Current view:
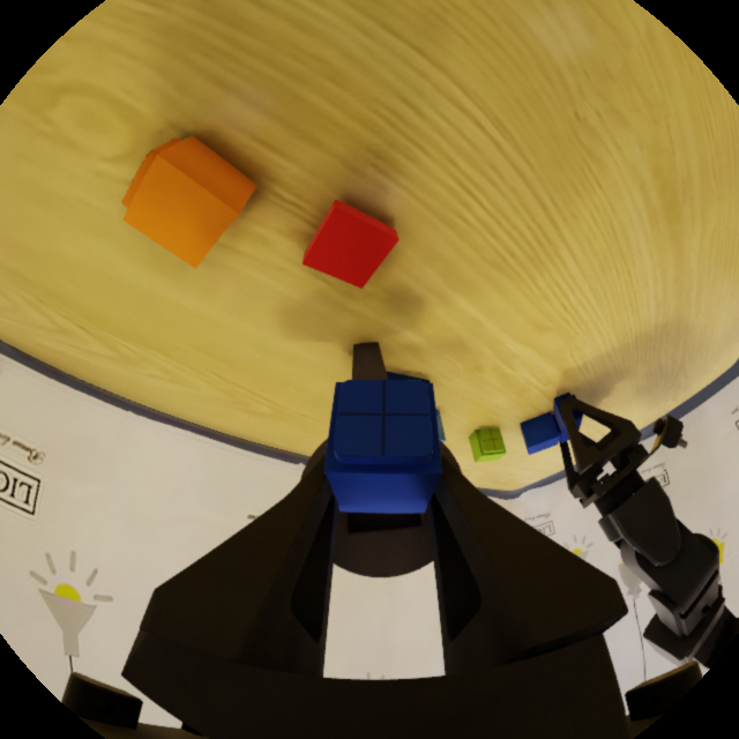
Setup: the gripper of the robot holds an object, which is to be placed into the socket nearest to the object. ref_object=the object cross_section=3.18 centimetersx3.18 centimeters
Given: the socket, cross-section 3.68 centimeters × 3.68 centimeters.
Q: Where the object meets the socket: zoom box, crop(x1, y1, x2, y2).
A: crop(320, 430, 500, 610)
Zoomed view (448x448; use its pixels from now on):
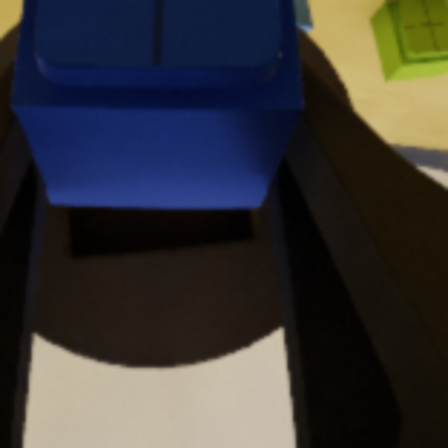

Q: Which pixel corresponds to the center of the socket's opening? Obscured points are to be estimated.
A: [153, 157]

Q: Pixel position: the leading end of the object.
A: [157, 114]

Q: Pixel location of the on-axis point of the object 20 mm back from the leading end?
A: [158, 57]

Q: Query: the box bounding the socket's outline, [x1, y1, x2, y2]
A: [53, 60, 262, 258]

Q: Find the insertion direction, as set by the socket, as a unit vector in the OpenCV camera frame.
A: [0.06, 0.60, 0.80]

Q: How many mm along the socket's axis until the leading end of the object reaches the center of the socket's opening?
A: Can't tell exactly when looking along the axis: roughly 25 to 41 mm. A look from the side would help.

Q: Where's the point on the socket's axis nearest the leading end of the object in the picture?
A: [149, 113]

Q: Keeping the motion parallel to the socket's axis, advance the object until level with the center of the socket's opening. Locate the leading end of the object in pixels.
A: [160, 157]

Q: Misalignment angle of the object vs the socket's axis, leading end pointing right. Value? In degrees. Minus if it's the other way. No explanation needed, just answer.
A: -1

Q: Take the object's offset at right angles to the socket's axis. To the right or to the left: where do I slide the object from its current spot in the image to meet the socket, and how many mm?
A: To the left, 1.2 mm

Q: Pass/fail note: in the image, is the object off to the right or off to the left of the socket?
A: Off to the right

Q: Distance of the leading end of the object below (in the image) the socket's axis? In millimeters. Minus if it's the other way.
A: 0.1

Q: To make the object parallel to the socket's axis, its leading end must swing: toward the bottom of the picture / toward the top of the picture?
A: up

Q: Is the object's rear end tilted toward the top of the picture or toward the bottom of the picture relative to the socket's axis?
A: up

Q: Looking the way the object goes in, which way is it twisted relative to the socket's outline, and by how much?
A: Clockwise, 7°

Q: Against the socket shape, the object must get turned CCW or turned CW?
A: CCW
